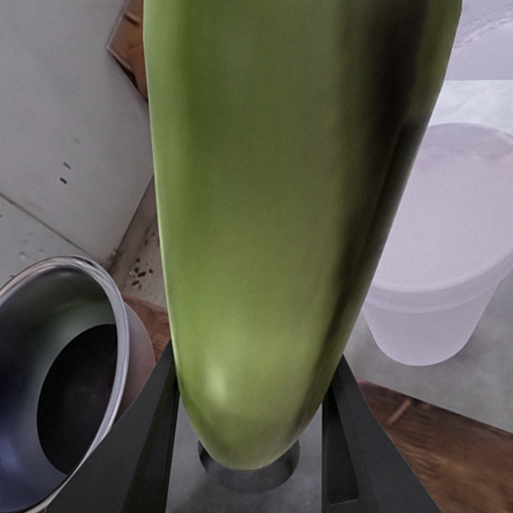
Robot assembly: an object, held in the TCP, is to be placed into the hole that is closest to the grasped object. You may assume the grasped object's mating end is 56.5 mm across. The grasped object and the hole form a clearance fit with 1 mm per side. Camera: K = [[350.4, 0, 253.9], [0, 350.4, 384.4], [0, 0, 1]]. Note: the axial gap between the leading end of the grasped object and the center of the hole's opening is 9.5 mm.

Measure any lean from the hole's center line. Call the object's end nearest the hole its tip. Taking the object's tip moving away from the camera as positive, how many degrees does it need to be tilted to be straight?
-2°

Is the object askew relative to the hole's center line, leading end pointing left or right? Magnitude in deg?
right, 1°

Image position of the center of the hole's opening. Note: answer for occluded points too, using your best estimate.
[249, 444]

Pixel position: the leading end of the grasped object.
[244, 436]

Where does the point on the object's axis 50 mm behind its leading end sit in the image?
[251, 378]

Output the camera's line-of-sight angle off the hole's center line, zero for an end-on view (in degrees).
31°

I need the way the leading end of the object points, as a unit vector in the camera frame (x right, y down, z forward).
[-0.09, 0.62, 0.78]

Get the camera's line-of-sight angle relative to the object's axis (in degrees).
31°

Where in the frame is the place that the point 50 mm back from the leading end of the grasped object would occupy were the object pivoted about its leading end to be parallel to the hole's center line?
[253, 376]

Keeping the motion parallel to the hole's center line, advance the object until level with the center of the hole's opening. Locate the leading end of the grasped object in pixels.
[242, 444]
